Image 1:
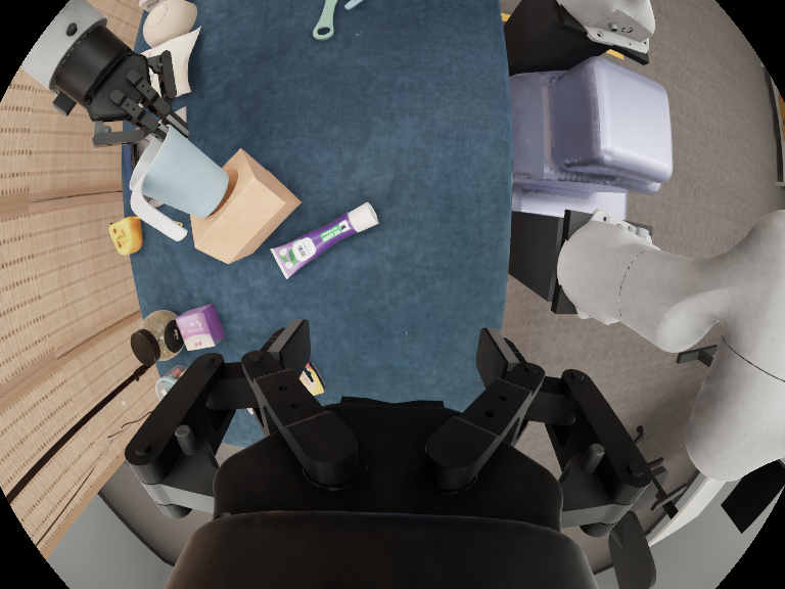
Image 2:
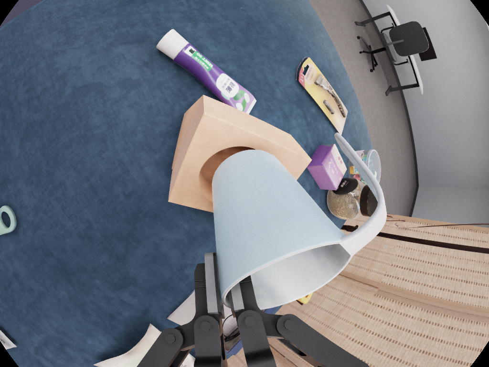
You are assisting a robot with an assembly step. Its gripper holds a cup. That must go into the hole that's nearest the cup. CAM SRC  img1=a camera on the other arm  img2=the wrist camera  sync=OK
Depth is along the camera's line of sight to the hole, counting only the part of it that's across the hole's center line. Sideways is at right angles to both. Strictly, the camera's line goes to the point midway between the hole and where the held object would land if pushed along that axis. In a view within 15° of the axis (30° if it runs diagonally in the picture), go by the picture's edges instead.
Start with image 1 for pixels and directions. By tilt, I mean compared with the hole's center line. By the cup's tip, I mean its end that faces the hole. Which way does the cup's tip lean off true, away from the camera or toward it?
Away
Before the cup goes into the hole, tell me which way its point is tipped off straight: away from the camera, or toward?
Away
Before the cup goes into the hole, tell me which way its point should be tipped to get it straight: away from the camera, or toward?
Toward
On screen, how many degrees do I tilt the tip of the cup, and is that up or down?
2.0°, down
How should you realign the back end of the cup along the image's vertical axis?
Tilt it up
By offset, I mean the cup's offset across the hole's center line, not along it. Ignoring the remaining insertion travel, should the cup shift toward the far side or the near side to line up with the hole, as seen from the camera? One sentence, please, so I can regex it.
It should shift toward the far side.
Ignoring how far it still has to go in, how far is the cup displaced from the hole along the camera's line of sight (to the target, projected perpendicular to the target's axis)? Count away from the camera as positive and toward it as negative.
-5.5 mm
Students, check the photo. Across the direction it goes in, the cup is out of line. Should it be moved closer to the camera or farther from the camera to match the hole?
Farther
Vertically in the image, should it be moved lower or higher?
Higher
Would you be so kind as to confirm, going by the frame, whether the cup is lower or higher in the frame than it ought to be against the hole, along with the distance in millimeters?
Lower, 8.4 mm
